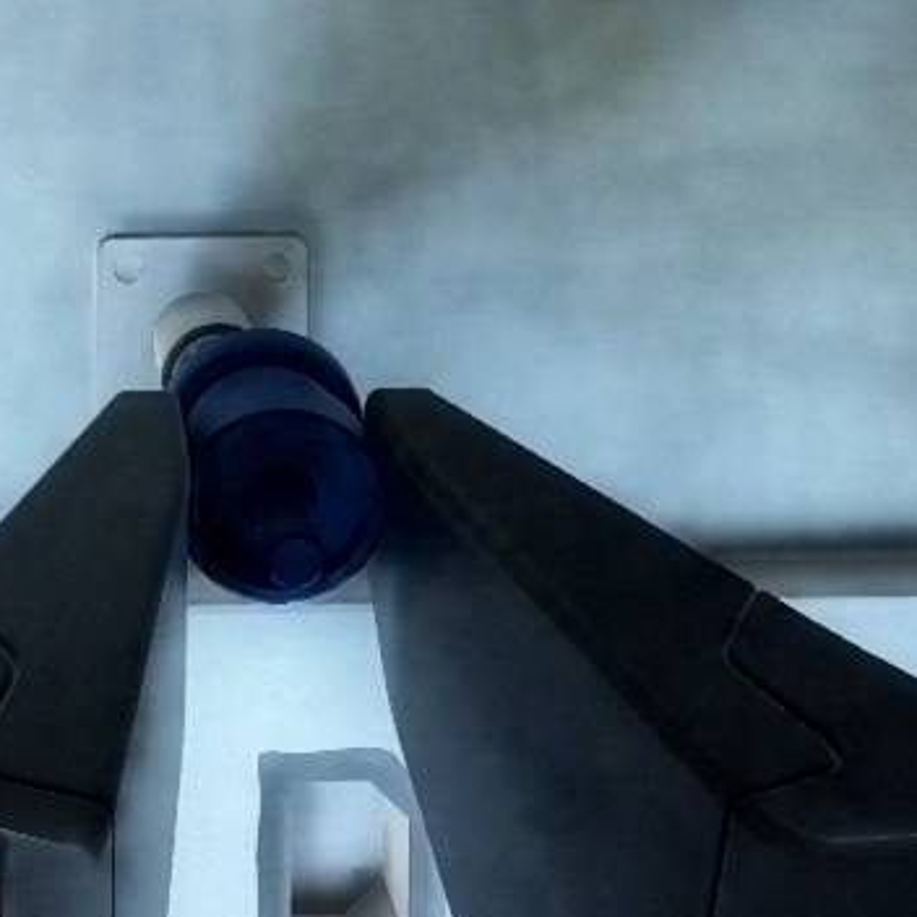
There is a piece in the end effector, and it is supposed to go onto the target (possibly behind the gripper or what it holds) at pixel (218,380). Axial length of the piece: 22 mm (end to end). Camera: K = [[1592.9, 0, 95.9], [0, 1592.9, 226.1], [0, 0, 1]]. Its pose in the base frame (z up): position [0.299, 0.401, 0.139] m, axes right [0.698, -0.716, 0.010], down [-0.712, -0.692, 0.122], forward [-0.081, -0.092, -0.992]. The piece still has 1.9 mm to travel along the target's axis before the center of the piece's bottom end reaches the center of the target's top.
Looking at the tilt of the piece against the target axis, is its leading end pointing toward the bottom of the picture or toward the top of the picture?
up
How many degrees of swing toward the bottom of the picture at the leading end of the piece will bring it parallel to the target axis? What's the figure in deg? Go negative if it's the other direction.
8
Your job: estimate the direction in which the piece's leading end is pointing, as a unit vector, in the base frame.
[0.11, 0.09, -0.99]
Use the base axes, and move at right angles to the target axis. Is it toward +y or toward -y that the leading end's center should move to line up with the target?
+y
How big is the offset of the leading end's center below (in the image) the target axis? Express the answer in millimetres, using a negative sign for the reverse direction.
2.6
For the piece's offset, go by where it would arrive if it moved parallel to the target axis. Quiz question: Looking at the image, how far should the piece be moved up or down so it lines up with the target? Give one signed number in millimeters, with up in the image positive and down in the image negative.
+2.6 mm
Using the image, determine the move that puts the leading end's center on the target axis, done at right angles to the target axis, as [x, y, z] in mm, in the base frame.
[-0.1, 3.9, 0.0]
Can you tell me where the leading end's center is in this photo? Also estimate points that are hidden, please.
(259, 421)
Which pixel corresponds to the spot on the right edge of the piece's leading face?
(360, 421)
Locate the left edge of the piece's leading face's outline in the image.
(157, 421)
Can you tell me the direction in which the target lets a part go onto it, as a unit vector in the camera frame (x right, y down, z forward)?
[-0.01, -0.12, 0.99]
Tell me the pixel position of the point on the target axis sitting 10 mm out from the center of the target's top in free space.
(231, 412)
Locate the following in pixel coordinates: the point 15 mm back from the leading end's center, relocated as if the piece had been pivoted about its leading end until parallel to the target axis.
(285, 478)
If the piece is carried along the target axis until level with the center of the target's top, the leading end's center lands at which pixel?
(256, 415)
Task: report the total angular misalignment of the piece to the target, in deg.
8°
